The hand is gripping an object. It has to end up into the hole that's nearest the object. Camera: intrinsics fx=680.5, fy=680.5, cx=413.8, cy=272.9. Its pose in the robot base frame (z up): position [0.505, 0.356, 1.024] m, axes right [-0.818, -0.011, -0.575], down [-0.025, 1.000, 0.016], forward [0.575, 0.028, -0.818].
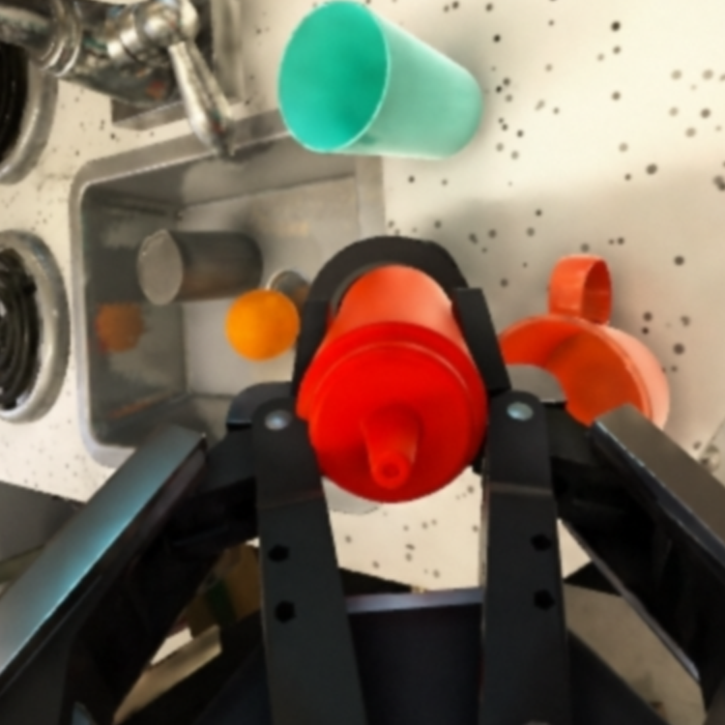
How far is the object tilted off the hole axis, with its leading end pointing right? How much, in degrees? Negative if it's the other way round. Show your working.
Leading end at (395,319)
50 mm back along its center line: (409,367)
If it were straight, that would be at (408,340)
The difference has a component of 1.2 px right
At about 4.29 px/mm, that's 1.2 / 4.29 = 0.3 mm
Its rear end leans asin(0.3 / 50) = 0° that way
Answer: 0

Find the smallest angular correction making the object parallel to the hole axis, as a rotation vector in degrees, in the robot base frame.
[6, 0, 5]

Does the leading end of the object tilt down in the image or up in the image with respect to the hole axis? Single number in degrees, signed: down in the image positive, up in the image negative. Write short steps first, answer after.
Leading end at (395,319)
50 mm back along its center line: (409,367)
If it were straight, that would be at (408,340)
The difference has a component of 26.9 px down in the image
At about 4.29 px/mm, that's 26.9 / 4.29 = 6.3 mm
Its rear end leans asin(6.3 / 50) = 7° that way, so its leading end points up in the image
Answer: -7

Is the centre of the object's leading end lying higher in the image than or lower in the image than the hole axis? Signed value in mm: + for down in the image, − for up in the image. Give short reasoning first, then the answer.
Leading end at (395,319), hole at (390,322)
Gap along the axis ≈ 16.5 mm
Pushed straight in, it lands at (392,315)
Its miss has a component of 7.2 px up in the image
Scale that way ≈ 3.03 px/mm
Offset = 7.2 / 3.03 = 2.4 mm
Answer: -2.4

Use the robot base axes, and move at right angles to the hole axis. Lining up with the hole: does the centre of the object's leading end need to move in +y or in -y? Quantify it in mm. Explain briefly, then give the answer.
Move right ≈ -0.9 mm, along [-0.77, -0.01, -0.64]
Move down in the image ≈ 2.4 mm, along [-0.01, 1.00, -0.01]
y: -0.9 × -0.01 + 2.4 × 1.0 = 2.4 mm
Answer: +y, 2.4 mm

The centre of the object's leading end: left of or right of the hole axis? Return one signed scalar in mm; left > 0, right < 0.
-0.9

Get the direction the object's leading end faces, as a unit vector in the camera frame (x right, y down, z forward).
[-0.09, -0.15, 0.98]

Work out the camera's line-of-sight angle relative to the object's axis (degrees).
13°

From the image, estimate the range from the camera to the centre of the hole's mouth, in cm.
22.5 cm
